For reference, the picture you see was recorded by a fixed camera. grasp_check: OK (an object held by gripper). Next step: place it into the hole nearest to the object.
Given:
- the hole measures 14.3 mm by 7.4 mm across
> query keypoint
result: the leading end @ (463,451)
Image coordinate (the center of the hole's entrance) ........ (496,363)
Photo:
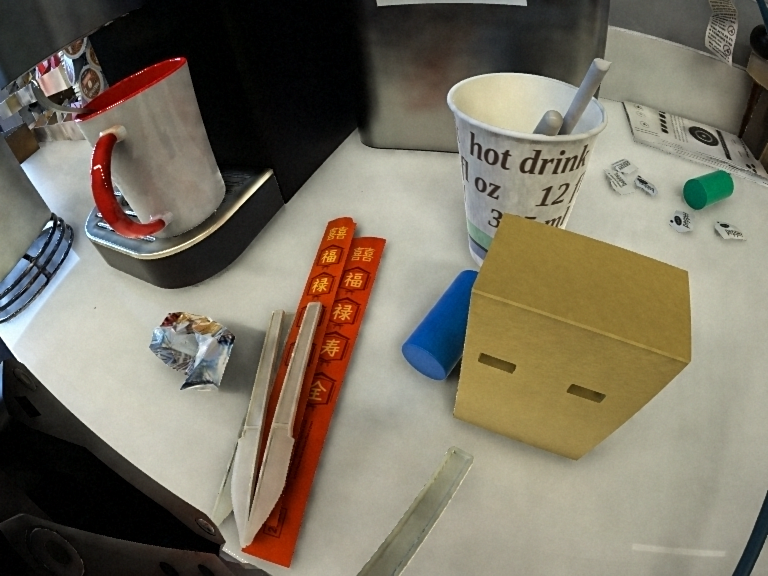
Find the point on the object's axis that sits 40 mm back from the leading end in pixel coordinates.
(396,550)
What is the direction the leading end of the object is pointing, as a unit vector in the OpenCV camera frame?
[0.57, -0.65, 0.50]
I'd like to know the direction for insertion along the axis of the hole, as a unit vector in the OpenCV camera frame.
[0.45, -0.72, 0.53]
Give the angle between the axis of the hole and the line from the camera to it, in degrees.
61 degrees
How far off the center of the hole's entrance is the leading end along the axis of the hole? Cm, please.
3.41 cm
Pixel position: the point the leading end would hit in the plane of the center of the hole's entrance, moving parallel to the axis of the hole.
(496,369)
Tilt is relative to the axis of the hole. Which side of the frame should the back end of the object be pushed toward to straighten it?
Right
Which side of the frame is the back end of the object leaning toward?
Left
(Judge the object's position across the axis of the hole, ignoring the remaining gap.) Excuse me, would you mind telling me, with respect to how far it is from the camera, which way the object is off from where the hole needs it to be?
Too far from the camera
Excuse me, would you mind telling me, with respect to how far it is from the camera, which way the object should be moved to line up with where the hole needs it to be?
Nearer the camera
